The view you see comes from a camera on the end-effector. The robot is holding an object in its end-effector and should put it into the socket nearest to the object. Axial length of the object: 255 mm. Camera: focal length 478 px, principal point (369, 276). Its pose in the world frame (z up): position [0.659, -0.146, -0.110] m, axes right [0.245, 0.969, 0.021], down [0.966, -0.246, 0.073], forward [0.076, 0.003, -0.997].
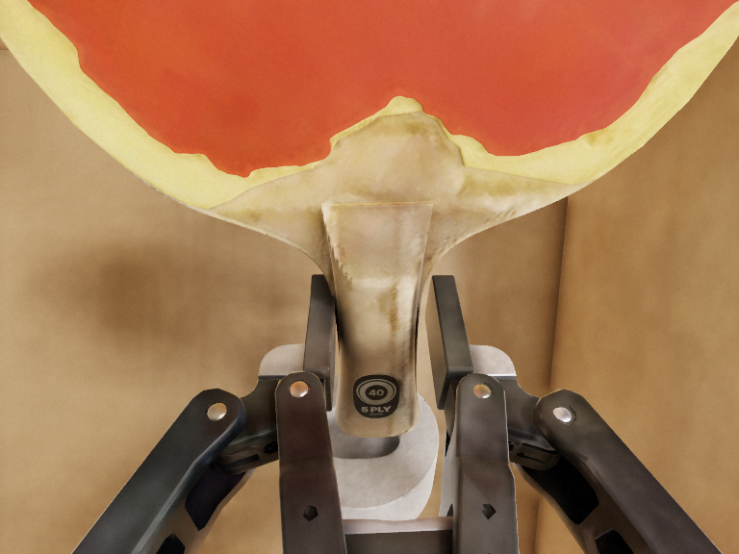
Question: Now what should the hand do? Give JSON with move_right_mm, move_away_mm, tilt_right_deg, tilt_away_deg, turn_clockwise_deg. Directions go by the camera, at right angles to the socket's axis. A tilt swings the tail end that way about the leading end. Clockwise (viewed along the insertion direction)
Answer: {"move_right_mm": -6.8, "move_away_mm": 0.6, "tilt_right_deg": -1, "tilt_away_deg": 5, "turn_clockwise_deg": 0}

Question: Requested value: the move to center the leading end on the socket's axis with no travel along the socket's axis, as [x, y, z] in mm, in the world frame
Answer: [-2.0, -6.5, -0.6]

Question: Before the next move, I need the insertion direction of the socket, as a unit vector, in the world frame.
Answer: [0.80, -0.19, -0.56]

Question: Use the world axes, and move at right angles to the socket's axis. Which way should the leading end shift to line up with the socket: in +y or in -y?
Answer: -y

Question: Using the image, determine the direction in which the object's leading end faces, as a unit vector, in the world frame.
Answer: [0.75, -0.19, -0.63]

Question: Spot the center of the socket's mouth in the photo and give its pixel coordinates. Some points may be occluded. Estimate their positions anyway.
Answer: (360, 431)

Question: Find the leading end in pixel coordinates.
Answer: (376, 411)

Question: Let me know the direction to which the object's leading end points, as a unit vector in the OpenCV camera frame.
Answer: [-0.01, 0.73, 0.68]

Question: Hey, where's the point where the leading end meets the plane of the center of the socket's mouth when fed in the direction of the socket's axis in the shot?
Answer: (376, 432)

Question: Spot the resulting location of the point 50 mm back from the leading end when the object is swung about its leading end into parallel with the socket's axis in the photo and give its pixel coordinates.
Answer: (378, 319)

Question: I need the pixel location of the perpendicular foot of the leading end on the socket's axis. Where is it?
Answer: (359, 409)
